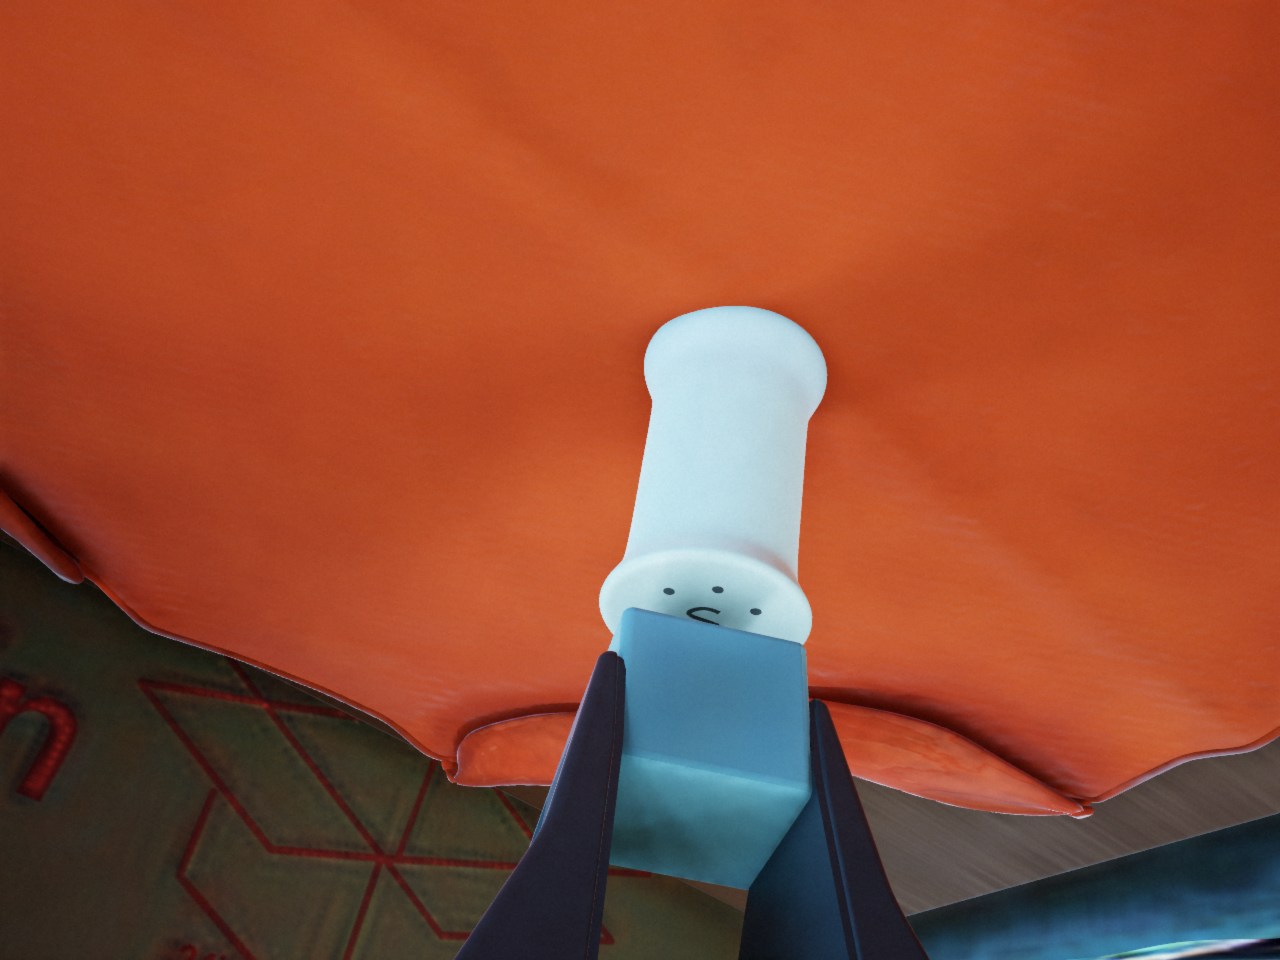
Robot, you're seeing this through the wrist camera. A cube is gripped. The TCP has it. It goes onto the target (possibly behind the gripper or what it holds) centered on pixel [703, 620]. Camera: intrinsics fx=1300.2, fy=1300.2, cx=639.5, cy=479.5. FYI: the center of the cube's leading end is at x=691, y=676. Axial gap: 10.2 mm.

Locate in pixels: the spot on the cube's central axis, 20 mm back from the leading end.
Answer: x=687, y=808
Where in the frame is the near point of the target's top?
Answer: x=712, y=556
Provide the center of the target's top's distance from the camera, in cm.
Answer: 17.9 cm
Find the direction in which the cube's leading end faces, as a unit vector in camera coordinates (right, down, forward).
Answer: [0.05, -0.68, 0.73]
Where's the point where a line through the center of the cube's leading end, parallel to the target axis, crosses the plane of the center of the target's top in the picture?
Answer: x=700, y=611
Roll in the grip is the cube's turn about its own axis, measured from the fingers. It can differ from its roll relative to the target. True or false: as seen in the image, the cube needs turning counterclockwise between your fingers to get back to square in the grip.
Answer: False
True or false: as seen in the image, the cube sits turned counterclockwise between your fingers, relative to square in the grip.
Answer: True
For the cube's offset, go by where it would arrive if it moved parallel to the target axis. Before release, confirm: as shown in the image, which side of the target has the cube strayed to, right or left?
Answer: Left
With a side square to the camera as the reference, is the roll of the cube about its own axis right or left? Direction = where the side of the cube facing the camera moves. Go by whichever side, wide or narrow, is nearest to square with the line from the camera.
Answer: Right
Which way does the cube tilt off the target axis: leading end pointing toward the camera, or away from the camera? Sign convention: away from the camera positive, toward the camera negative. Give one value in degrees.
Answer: +7.4
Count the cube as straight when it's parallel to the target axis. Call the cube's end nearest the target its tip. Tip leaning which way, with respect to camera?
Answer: Away from the camera.
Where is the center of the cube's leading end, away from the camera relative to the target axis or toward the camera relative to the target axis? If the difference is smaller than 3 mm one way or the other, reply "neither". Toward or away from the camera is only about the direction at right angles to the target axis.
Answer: neither
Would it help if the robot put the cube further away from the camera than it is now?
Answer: Yes
